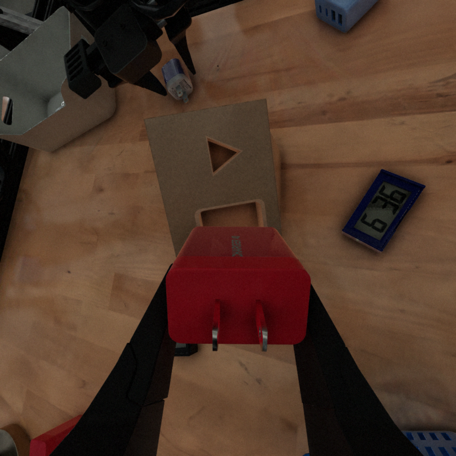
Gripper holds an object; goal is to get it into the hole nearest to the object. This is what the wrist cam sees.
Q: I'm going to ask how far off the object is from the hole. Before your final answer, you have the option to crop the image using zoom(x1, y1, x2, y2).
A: zoom(170, 150, 440, 420)
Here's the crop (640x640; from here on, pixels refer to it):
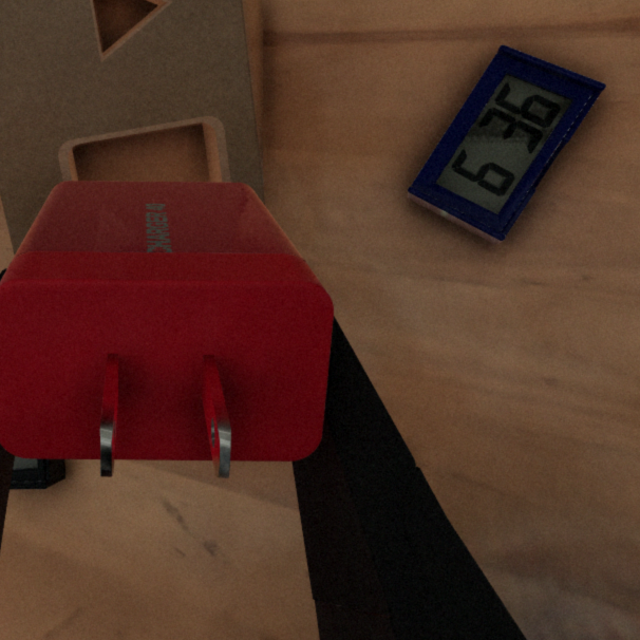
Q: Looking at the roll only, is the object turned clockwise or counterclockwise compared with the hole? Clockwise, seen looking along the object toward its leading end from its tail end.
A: Clockwise
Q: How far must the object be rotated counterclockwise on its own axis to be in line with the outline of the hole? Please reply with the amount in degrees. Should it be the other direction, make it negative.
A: 9.9
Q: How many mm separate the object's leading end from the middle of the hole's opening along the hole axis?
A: Unclear when looking along the axis: roughly 54 to 74 mm. A look from the side would help.
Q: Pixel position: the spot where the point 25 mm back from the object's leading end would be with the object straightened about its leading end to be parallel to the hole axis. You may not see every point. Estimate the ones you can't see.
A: (164, 286)
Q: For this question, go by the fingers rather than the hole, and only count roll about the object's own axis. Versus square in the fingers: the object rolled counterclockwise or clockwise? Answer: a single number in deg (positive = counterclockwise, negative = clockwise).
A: 0.6
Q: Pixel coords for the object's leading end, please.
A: (152, 239)
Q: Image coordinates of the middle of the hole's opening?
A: (147, 177)
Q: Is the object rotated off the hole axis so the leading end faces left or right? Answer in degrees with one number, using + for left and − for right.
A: -4.1
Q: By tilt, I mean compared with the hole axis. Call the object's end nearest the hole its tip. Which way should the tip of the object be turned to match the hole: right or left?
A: Left
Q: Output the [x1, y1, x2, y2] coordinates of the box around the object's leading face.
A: [49, 179, 257, 296]
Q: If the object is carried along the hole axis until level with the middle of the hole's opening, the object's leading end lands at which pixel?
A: (135, 177)
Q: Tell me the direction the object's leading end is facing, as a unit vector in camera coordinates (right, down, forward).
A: [0.00, -0.24, 0.97]
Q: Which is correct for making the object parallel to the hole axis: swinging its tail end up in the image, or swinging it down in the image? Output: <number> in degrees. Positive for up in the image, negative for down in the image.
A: -0.8
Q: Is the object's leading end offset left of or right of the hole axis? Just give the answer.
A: Left
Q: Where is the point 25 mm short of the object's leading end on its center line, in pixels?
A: (155, 284)
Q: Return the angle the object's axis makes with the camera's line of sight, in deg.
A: 19.2
